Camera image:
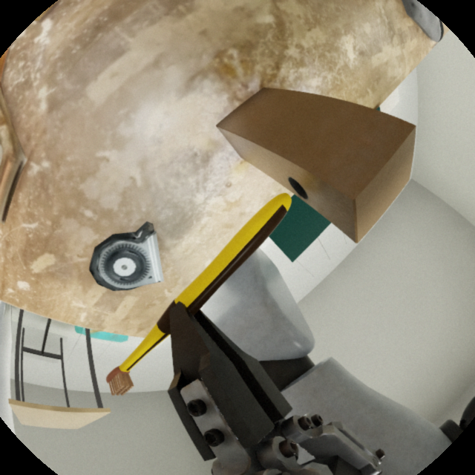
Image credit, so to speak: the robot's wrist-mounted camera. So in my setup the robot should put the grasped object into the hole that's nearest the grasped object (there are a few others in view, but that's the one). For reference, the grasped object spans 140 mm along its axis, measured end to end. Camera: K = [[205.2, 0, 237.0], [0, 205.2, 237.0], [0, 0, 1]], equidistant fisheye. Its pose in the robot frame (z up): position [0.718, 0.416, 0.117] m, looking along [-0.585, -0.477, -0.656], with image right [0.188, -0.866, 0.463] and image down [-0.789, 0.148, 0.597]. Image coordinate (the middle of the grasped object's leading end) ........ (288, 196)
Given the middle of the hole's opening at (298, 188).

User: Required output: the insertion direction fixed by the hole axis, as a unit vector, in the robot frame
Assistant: [0.74, -0.67, 0.00]

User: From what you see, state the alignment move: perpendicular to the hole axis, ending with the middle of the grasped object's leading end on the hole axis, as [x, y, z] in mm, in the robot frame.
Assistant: [-0.2, -0.3, 0.1]

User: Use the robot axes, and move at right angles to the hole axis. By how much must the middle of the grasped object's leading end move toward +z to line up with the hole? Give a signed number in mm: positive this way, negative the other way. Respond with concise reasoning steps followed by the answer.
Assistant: Move toward the bottom of the picture ≈ 0.3 mm, along [-0.43, -0.47, 0.77]
Move further from the camera ≈ 0.2 mm, along [-0.52, -0.57, -0.64]
z: 0.3 × 0.77 + 0.2 × -0.64 = 0.1 mm
Answer: 0.1

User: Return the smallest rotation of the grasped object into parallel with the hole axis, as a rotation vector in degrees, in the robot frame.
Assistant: [-5, -5, 3]

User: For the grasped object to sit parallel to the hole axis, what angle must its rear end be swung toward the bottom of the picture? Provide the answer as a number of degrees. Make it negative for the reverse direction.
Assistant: -4

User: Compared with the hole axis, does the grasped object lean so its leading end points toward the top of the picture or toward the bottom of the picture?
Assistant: up

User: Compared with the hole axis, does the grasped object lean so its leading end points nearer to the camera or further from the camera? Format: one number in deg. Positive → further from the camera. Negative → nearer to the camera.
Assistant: 7

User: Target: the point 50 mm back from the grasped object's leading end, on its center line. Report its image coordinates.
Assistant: (207, 283)

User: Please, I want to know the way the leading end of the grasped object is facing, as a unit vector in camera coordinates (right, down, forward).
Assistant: [0.68, -0.73, 0.01]

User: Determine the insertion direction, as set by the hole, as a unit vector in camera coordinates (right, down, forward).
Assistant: [0.72, -0.68, -0.11]

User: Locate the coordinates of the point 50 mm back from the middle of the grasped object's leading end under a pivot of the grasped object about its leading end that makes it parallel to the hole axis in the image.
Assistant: (204, 275)

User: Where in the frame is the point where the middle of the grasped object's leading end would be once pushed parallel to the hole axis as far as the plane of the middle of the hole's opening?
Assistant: (297, 187)
